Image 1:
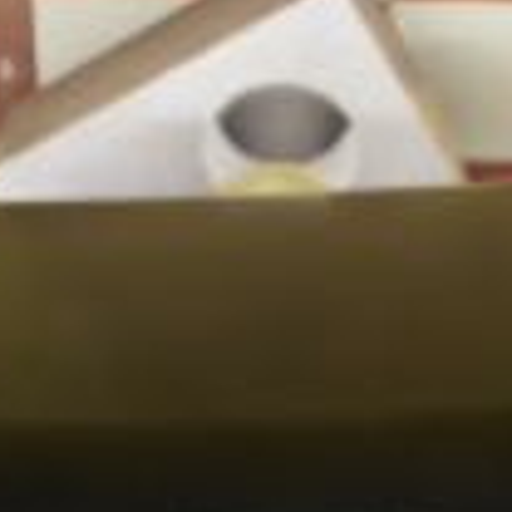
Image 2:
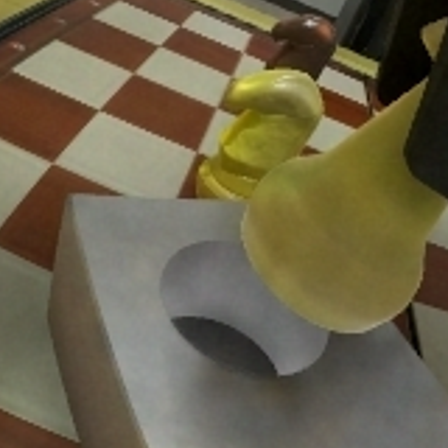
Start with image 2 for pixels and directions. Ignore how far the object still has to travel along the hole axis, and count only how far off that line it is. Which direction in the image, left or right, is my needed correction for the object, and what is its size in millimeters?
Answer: Left, 5.8 mm

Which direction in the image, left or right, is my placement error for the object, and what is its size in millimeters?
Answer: Right, 5.8 mm

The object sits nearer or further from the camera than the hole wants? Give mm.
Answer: Further, 1.4 mm.

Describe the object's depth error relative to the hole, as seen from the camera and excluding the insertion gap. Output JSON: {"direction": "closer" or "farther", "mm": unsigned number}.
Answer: {"direction": "farther", "mm": 1.4}

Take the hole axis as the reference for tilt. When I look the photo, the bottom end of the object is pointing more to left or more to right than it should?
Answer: left

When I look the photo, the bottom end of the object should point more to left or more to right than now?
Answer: right

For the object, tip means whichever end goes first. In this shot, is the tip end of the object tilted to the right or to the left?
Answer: It's tilted to the left.

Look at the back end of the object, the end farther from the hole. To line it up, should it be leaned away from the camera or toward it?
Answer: Toward it

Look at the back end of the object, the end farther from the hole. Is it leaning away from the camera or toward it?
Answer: Away
